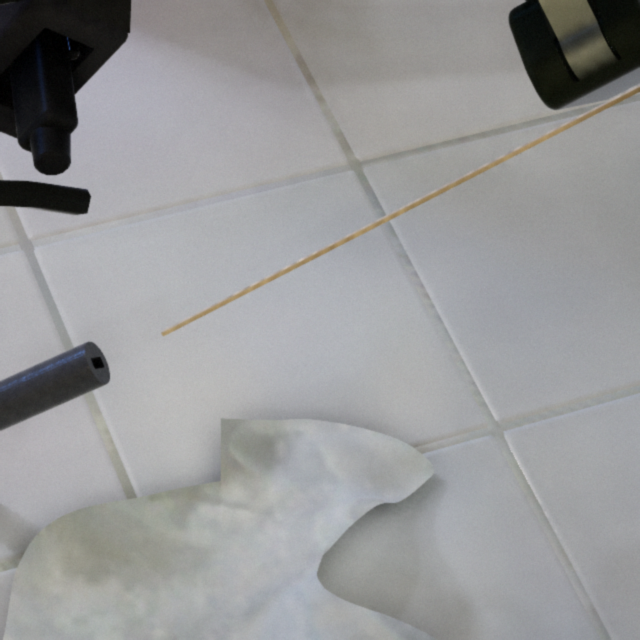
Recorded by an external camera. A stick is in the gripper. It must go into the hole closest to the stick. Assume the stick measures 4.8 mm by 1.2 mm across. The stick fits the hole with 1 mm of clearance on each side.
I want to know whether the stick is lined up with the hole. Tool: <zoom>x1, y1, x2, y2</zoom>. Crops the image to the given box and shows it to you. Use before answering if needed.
<zoom>0, 200, 270, 470</zoom>
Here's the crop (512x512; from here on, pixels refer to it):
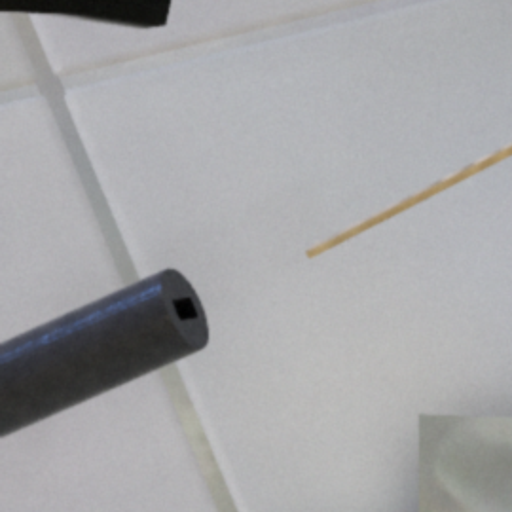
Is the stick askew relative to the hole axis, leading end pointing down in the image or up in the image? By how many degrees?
down, 3 degrees
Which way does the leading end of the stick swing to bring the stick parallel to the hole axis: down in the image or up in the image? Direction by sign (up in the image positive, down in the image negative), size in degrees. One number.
3
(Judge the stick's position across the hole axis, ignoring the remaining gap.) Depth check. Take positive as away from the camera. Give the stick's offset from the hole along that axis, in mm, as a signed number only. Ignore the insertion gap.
-8.5
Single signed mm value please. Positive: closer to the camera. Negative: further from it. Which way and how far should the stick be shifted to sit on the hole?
-8.5
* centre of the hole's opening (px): (185, 308)
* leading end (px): (311, 251)
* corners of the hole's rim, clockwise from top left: (171, 299), (190, 297), (198, 317), (179, 320)
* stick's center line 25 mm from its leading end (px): (461, 174)
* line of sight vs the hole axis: 67 degrees
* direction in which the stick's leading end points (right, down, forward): [-0.84, 0.42, 0.34]
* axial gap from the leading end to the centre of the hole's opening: 24.3 mm
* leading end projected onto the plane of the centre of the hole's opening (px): (163, 317)
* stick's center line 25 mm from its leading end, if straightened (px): (466, 182)
